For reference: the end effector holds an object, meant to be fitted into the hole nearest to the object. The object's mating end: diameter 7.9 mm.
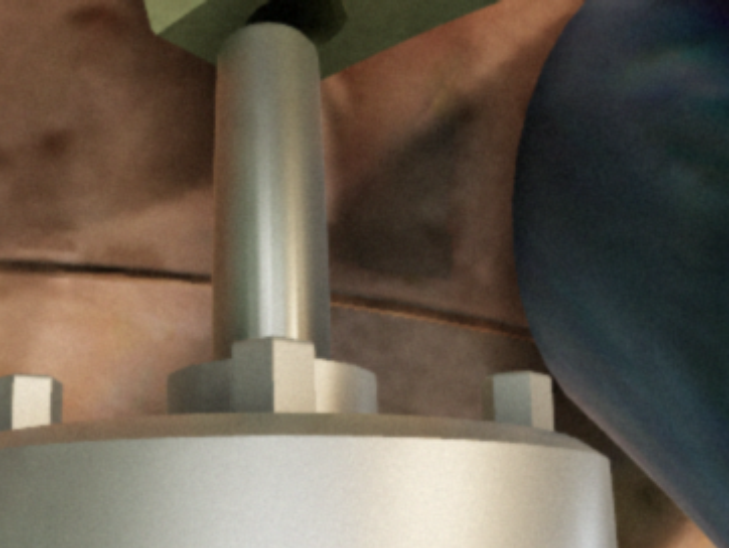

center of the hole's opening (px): (295, 24)
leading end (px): (267, 49)
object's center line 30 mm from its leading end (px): (271, 411)
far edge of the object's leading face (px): (277, 77)
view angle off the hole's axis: 53°
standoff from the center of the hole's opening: 3 mm
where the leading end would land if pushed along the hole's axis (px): (259, 27)
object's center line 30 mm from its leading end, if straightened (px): (378, 401)

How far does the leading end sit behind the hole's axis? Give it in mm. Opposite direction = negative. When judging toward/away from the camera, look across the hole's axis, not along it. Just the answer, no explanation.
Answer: -1

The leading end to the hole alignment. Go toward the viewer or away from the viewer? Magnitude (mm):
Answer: away, 1 mm

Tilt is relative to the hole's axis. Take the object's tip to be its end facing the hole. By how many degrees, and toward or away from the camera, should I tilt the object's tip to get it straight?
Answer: 8 degrees, toward the camera.

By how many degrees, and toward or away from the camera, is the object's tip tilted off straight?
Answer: 8 degrees, away from the camera.
